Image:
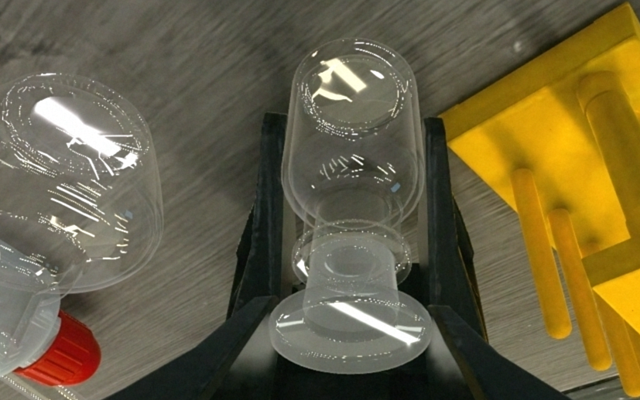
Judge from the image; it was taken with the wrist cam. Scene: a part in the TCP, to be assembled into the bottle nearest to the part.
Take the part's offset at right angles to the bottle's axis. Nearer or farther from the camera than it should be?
nearer
